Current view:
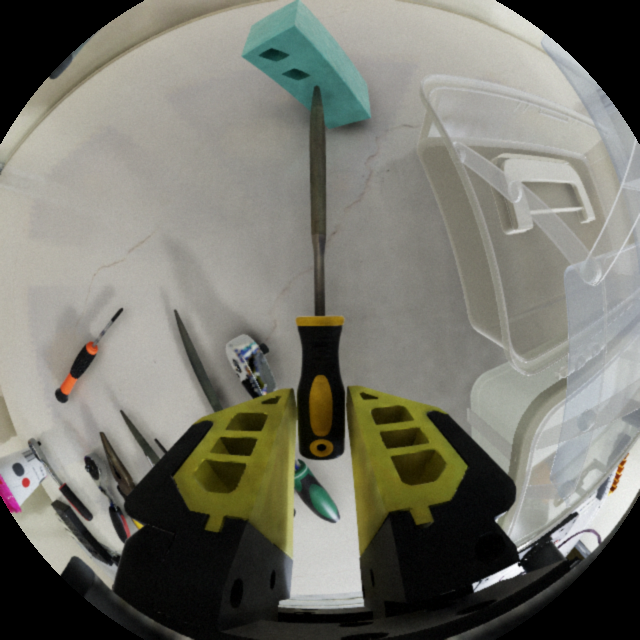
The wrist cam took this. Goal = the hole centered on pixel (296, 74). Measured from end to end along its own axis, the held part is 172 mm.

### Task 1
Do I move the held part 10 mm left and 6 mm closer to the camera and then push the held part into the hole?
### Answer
Not yet. Swing the held part's rear end 4.4 degrees farther from the camera, pivoting on its leading end. Then make that move, and guide it straight in.
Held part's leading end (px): [316, 86]
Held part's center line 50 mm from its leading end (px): [317, 157]
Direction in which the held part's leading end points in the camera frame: [-0.01, -1.00, -0.03]
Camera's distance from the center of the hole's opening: 14.4 cm
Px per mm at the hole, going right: 2.1
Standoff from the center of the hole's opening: 3 mm
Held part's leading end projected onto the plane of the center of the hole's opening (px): [316, 83]
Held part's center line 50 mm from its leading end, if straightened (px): [315, 162]
